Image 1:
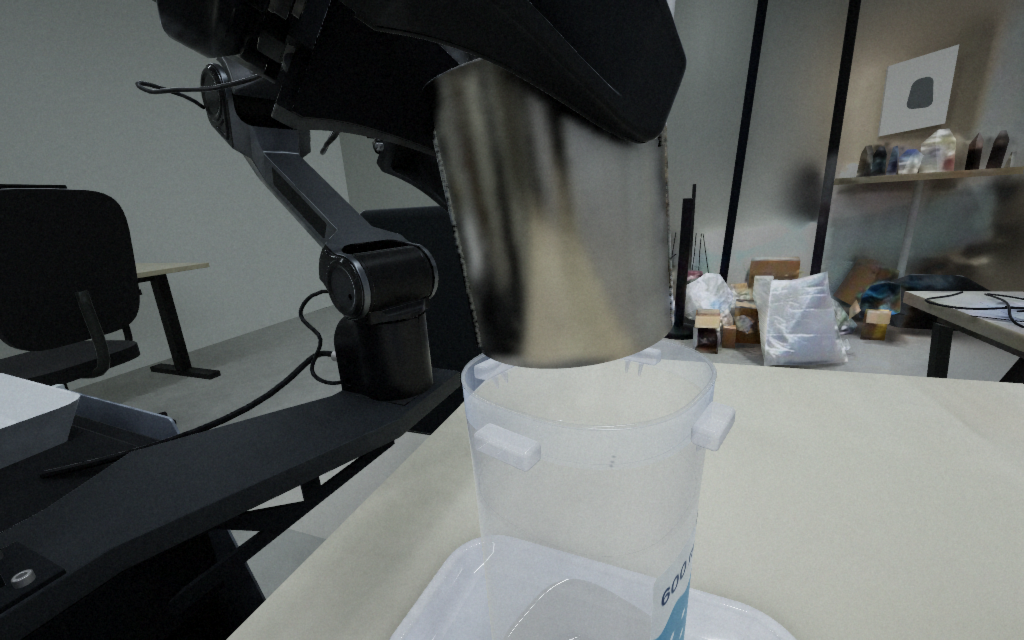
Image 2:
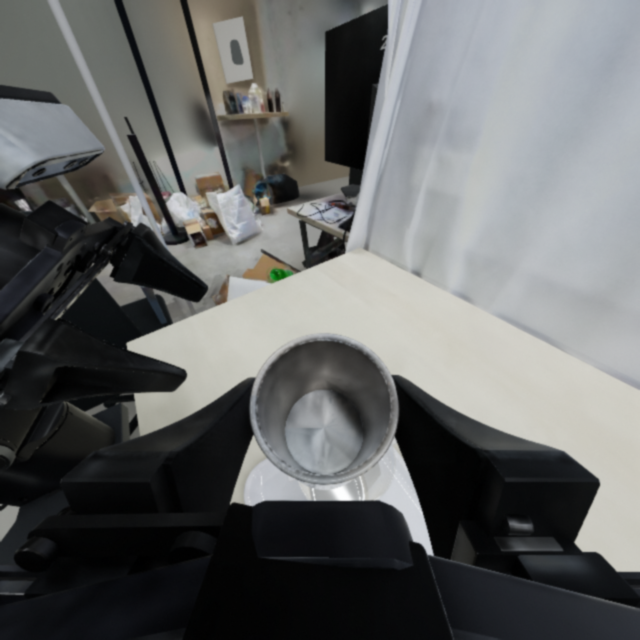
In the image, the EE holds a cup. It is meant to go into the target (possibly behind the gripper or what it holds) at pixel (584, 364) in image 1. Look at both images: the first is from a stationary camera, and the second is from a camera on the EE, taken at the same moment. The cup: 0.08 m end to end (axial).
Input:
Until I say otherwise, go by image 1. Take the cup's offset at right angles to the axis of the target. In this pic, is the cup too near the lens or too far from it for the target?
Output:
Too far
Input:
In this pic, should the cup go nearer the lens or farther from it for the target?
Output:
Nearer
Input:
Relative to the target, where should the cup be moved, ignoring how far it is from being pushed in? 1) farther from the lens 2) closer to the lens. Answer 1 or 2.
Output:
2
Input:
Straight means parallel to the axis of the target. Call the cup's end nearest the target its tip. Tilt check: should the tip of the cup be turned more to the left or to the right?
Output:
left
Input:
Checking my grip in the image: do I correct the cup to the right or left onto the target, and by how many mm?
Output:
Right, 4 mm
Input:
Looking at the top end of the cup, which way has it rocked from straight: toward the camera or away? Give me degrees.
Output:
Toward the camera, 6°
